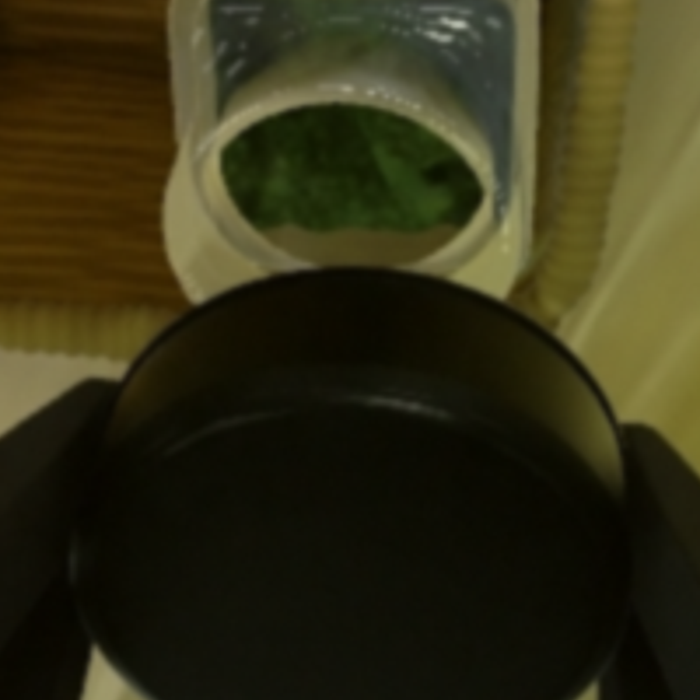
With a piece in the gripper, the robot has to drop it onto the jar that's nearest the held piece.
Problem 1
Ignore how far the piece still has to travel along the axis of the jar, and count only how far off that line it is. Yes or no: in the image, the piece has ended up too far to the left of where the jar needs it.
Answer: No
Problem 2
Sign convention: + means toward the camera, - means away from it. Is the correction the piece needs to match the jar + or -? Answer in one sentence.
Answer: The correction is +.
